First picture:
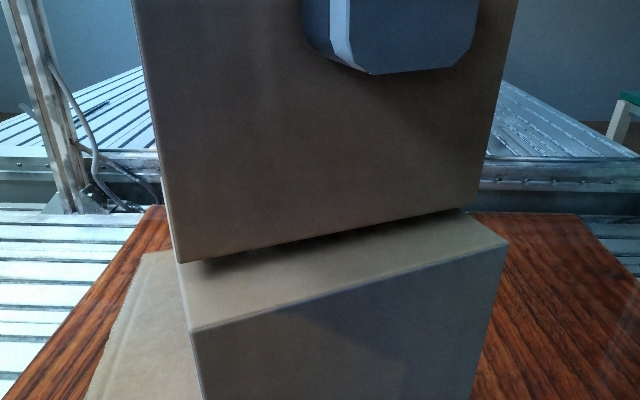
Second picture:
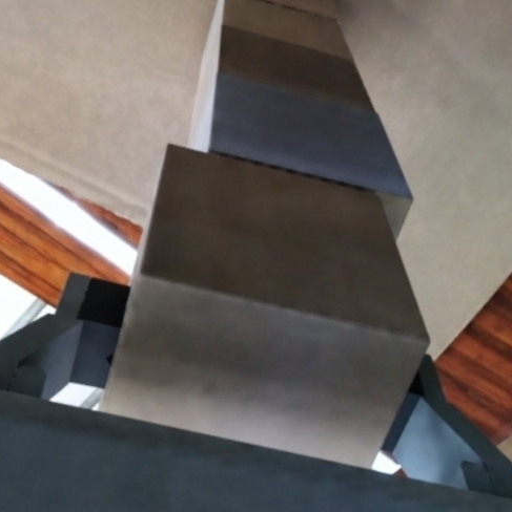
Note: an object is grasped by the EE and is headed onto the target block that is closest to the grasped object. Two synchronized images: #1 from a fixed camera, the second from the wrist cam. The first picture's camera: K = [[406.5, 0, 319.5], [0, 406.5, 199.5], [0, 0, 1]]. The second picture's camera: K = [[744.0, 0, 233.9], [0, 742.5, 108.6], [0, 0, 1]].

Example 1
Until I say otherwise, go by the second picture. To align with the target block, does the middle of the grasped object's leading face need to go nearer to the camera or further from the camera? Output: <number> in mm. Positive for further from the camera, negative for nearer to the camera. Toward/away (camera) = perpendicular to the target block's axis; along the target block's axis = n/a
4

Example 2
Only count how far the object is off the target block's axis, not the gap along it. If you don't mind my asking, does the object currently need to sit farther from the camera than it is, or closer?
farther

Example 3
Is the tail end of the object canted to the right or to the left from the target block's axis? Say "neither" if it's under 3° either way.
neither

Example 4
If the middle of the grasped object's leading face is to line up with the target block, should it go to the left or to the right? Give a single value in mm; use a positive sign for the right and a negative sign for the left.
10

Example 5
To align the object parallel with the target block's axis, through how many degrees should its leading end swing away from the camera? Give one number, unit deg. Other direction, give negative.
-1

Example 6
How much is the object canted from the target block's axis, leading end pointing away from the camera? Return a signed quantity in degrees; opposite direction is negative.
1

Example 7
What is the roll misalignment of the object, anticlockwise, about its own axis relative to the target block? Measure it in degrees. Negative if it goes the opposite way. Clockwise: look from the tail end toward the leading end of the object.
-1
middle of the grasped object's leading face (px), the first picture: (295, 171)
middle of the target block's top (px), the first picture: (310, 203)
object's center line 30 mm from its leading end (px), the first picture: (294, 40)
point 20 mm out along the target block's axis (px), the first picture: (309, 116)
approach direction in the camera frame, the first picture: [0.00, 0.89, 0.47]
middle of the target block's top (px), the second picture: (280, 264)
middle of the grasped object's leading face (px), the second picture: (243, 261)
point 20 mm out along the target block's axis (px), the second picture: (284, 309)
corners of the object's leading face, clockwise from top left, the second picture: (167, 141), (380, 195), (311, 366), (117, 323)
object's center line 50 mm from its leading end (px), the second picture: (246, 391)
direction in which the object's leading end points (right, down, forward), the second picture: [0.00, -0.38, 0.93]
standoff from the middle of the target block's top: 3 mm
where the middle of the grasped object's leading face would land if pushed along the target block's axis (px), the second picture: (243, 254)
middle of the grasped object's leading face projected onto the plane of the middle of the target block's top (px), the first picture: (295, 183)
